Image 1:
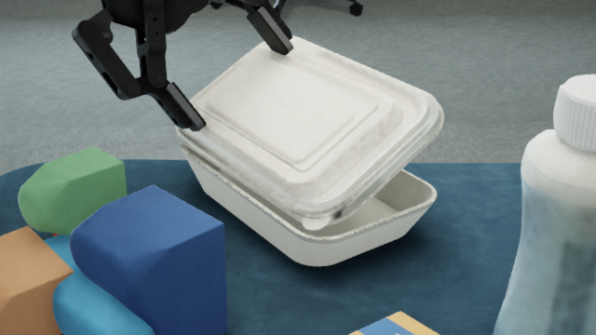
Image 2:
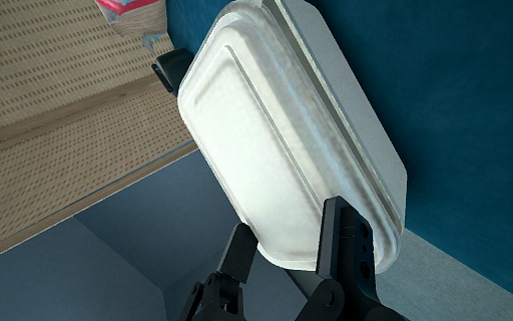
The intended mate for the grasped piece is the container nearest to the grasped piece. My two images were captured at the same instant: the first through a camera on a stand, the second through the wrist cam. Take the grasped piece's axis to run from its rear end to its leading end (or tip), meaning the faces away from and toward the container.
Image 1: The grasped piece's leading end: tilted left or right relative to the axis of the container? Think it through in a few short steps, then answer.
Leading end at (301, 122)
20 mm back along its center line: (291, 102)
If it were straight, that would be at (301, 96)
The difference has a component of 10.2 px left
At about 1.46 px/mm, that's 10.2 / 1.46 = 7.0 mm
Its rear end leans asin(7.0 / 20) = 20° that way, so its leading end points right
Final answer: Right

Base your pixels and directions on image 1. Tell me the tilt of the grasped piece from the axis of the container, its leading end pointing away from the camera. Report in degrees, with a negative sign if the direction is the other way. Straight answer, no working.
18

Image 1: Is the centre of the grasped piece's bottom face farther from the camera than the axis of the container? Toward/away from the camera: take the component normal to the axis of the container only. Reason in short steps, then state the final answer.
Image 1: leading end at (301, 122), container at (302, 166)
Image 2: leading end at (265, 159), container at (291, 132)
Let g be the gap along the axis, d the offset away from image 1's camera, and s the offset to the right in image 1
s ≈ -0.9 mm
In image 1 it looks 30.1 mm out along the axis: 0.89 g + 0.45 d = 30.1
In image 2 it looks 8.1 mm across the axis (down is positive): 0.8 d - 0.59 s = 8.1
Solving: g = 29.0 mm, d = 9.5 mm
Final answer: Yes

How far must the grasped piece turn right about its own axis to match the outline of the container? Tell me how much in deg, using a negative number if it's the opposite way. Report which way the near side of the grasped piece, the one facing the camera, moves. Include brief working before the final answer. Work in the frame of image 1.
Across its leading end, its midline runs from (234, 180) to (364, 68)
Matched to the container, that would run from (233, 180) to (365, 68)
So it's rolled about 1° right
Final answer: -1

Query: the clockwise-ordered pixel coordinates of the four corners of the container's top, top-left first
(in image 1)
(169, 140), (292, 106), (451, 195), (315, 247)

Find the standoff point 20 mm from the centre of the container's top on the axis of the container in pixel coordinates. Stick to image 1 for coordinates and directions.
(302, 140)

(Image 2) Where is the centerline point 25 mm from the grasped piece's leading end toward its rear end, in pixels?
(244, 172)

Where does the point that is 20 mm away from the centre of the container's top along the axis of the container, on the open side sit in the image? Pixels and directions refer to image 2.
(271, 144)

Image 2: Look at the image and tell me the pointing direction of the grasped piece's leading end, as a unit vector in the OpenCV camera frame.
[0.62, -0.36, 0.70]

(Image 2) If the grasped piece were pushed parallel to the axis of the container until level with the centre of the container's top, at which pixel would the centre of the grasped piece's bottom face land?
(293, 142)

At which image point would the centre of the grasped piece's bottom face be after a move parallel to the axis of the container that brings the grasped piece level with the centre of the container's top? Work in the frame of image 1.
(300, 160)

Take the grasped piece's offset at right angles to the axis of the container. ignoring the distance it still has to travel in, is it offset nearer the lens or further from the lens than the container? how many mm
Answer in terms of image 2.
further from the lens, 5.1 mm

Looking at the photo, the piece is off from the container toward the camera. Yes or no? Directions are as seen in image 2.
No

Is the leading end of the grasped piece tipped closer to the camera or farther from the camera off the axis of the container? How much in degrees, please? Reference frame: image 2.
Farther, 27 degrees

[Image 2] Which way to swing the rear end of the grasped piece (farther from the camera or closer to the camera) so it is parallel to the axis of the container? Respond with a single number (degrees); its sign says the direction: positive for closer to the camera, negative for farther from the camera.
-27
